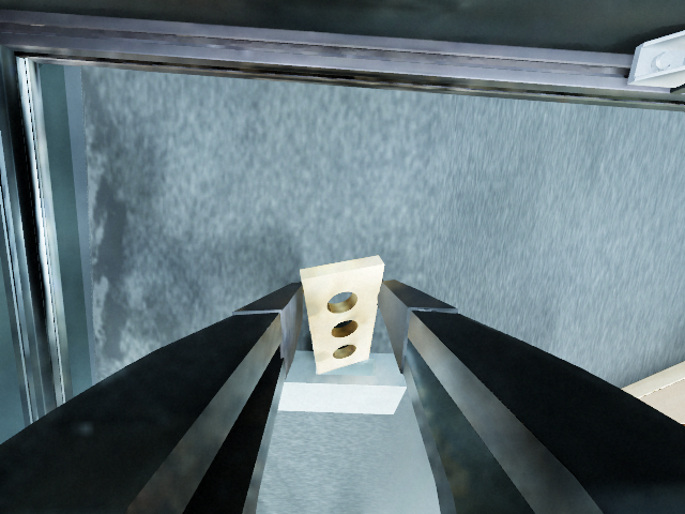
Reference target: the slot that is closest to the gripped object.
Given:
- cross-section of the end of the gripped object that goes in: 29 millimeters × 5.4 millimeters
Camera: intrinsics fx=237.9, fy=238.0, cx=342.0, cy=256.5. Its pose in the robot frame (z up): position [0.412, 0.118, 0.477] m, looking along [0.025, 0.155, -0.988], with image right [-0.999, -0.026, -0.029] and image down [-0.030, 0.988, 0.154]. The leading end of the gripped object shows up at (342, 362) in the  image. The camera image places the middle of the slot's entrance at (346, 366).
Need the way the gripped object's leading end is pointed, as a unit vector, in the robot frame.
[0.00, 0.85, -0.52]
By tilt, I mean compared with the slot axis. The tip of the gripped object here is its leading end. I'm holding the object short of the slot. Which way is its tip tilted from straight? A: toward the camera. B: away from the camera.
A
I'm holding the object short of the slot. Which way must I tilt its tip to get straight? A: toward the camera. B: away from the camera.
B
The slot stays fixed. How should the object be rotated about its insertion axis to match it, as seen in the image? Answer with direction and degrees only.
clockwise 18.9 degrees
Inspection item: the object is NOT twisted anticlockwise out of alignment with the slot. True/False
False
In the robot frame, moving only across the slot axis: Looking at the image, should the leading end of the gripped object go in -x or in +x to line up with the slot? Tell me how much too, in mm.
2.0 mm -x
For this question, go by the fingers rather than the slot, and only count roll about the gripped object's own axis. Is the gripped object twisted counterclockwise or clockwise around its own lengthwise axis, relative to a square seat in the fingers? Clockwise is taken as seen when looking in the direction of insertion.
Counterclockwise
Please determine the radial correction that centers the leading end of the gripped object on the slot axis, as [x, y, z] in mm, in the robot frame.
[-2.0, 0.0, 0.0]
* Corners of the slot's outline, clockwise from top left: (317, 356), (375, 358), (376, 376), (315, 374)
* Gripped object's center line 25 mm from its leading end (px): (342, 337)
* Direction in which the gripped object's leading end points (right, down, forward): [0.00, 0.76, 0.65]
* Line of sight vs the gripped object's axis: 25.9 degrees
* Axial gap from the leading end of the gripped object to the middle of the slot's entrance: 5.1 mm
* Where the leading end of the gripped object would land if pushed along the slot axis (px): (342, 366)
